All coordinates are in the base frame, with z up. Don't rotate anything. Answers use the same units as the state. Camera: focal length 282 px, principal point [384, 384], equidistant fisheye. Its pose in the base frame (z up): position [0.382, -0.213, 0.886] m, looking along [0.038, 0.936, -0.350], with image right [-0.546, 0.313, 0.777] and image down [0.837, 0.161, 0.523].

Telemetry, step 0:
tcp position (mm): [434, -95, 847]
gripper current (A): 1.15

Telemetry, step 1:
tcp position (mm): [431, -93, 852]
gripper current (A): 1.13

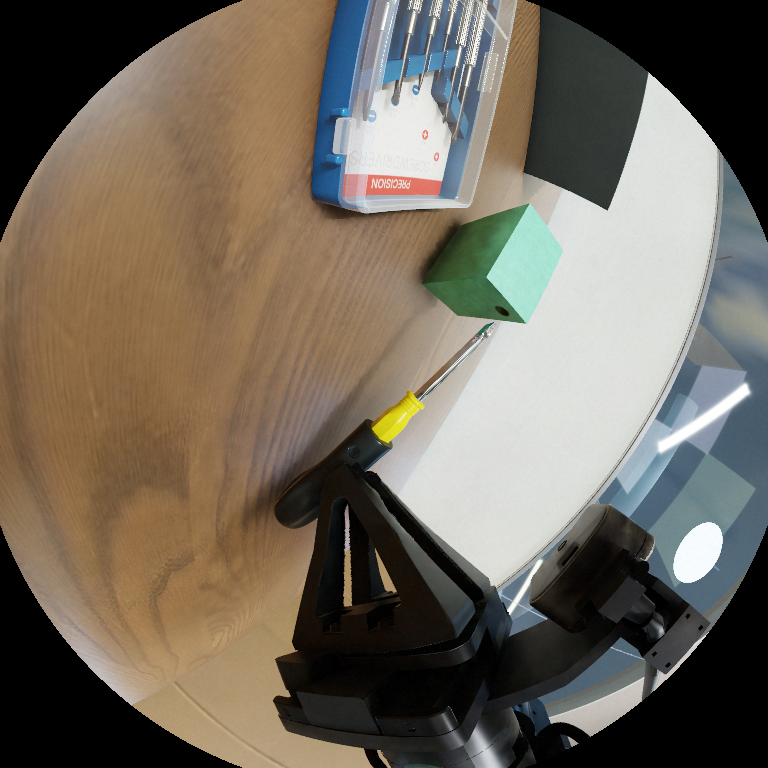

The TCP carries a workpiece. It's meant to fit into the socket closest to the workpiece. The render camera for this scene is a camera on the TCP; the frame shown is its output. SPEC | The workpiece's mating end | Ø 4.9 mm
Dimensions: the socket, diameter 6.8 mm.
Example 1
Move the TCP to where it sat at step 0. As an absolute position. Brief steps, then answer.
Now at [431, -93, 852]
Move by [3, -2, -5]
x: 431 + 3 = 434
y: -93 - 2 = -95
z: 852 - 5 = 847
So: [434, -95, 847]
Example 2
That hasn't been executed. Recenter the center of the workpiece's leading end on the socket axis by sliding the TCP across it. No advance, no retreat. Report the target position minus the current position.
[0, 0, 0]
